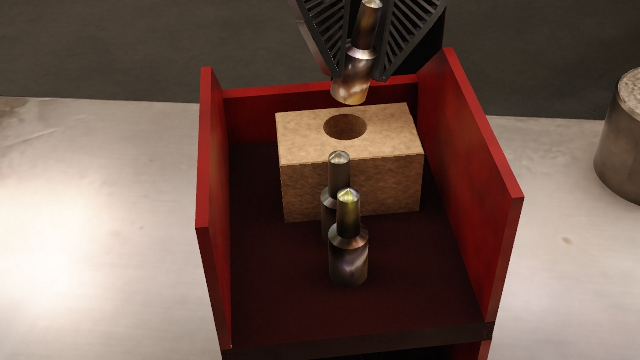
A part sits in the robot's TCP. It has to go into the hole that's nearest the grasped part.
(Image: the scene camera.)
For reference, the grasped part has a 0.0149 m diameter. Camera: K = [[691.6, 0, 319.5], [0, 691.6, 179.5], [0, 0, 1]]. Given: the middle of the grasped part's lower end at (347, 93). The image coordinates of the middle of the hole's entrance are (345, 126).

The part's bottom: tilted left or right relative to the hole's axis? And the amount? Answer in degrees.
Left, 12.6 deg

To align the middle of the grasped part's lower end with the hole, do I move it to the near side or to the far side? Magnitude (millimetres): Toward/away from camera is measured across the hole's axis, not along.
Near side, 6.1 mm

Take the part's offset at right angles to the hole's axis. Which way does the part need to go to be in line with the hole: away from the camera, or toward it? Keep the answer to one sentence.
It needs to go toward the camera.

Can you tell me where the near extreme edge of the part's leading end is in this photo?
(347, 104)

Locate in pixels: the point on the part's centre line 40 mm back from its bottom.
(371, 6)

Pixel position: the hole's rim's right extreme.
(367, 126)

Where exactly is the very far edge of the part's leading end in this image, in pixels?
(347, 83)

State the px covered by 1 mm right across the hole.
2.4

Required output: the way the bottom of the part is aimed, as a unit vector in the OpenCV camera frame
[-0.19, 0.74, 0.64]

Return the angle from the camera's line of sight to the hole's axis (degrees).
52.7 deg

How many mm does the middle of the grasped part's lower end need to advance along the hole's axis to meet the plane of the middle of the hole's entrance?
12.3 mm

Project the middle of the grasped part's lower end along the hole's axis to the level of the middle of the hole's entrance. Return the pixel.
(347, 117)
